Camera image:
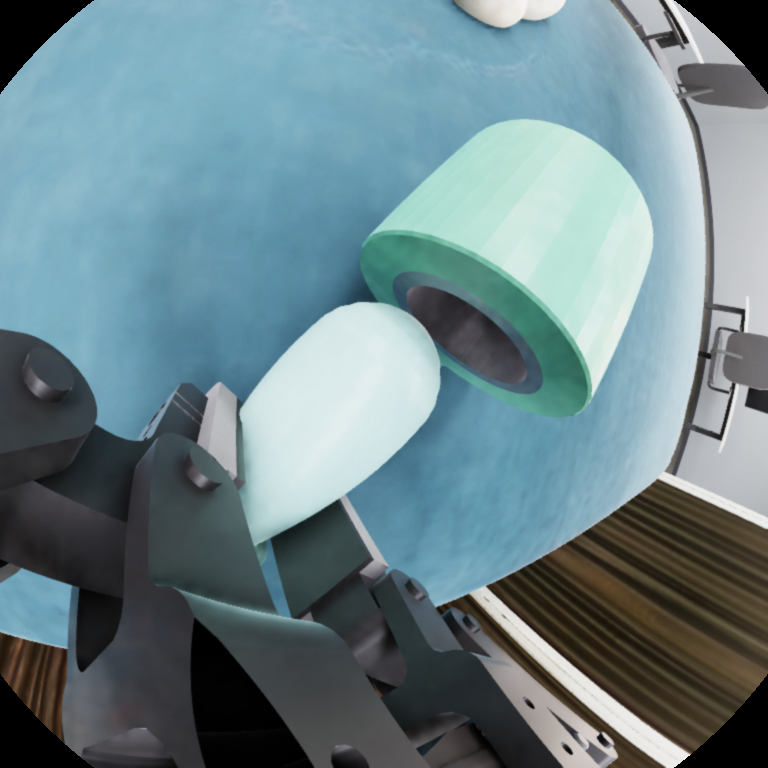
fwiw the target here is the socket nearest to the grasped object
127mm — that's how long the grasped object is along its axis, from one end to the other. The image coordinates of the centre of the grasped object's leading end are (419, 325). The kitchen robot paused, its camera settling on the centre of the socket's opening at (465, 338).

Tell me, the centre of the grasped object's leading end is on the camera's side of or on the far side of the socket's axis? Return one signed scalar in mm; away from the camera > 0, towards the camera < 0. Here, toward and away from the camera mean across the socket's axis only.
-0.9

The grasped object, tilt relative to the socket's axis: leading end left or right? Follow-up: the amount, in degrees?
right, 8°

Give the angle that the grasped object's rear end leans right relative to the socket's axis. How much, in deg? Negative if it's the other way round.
-8

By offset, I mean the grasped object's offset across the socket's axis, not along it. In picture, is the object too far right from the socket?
No
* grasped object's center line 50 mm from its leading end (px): (260, 482)
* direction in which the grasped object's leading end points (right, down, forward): [0.71, -0.70, 0.09]
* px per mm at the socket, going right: 4.4
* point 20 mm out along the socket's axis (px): (413, 408)
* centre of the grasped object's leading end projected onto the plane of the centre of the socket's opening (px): (430, 310)
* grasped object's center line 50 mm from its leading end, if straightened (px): (282, 503)
